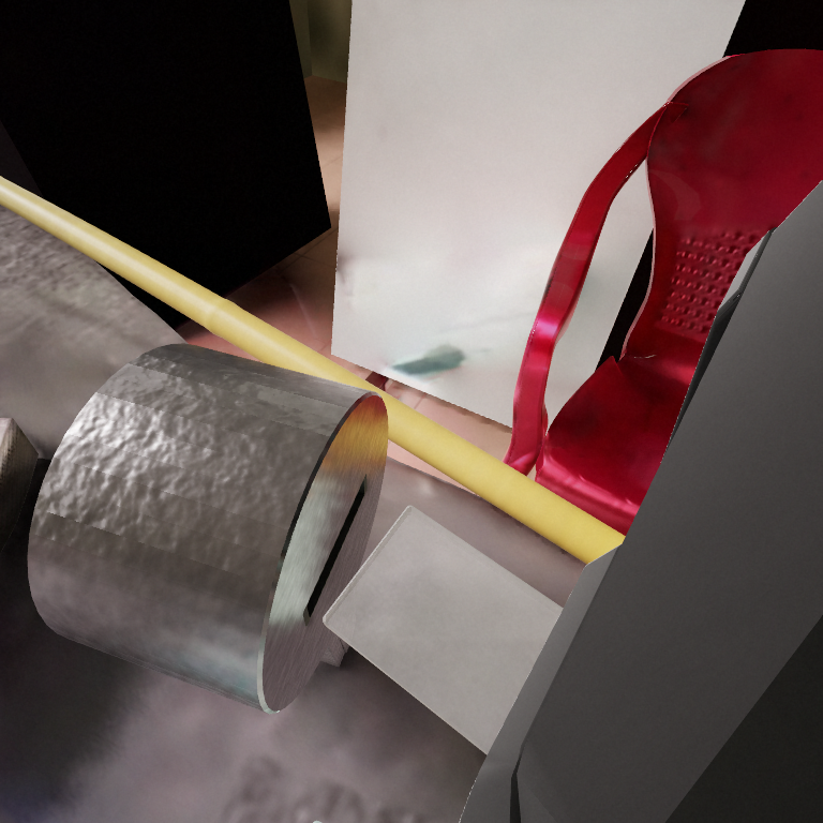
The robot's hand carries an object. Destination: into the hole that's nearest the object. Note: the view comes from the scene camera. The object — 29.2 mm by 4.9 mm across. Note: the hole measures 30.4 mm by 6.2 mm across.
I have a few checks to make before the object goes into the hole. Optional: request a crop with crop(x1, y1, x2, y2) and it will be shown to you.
crop(250, 430, 570, 750)
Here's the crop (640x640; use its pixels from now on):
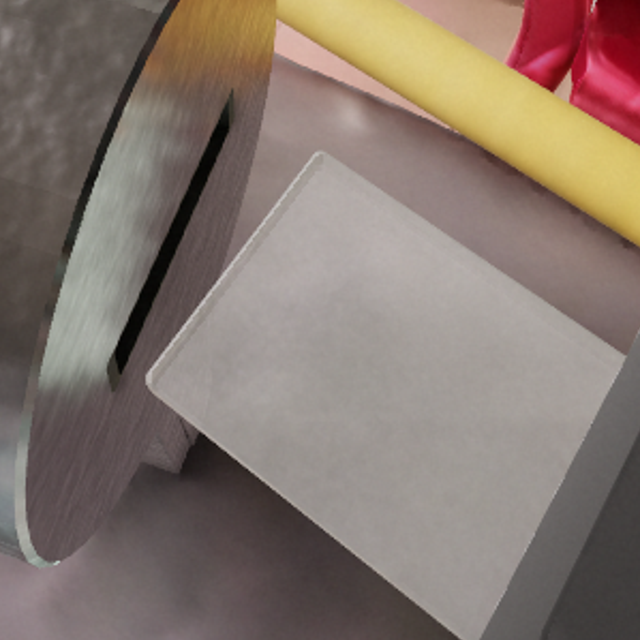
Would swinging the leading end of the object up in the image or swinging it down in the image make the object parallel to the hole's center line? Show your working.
Leading end at (236, 263)
30 mm back along its center line: (485, 446)
If it were straight, that would be at (522, 353)
The difference has a component of 100.1 px down in the image
At about 10.88 px/mm, that's 100.1 / 10.88 = 9.2 mm
Its rear end leans asin(9.2 / 30) = 18° that way, so its leading end points up in the image
Answer: down
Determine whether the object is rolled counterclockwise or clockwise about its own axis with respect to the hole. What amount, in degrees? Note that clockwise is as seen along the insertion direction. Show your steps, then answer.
Across its leading end, its midline runs from (144, 384) to (318, 154)
Matched to the hole, that would run from (142, 376) to (316, 165)
So it's rolled about 11° counterclockwise
Answer: counterclockwise, 11°
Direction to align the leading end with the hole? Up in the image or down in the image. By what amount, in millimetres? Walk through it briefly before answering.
Leading end at (236, 263), hole at (177, 229)
Gap along the axis ≈ 7.1 mm
Pushed straight in, it lands at (171, 243)
Its miss has a component of 15.1 px down in the image
Scale that way ≈ 9.93 px/mm
Offset = 15.1 / 9.93 = 1.5 mm
Answer: up, 1.5 mm
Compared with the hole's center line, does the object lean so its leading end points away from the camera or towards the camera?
away
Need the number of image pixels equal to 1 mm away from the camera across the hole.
2.1
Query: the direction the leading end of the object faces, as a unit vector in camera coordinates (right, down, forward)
[-0.81, -0.51, 0.29]
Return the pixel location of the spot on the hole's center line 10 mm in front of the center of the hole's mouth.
(267, 257)
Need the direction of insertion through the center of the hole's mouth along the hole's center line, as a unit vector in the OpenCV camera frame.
[-0.95, -0.25, 0.17]
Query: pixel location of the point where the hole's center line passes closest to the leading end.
(241, 248)
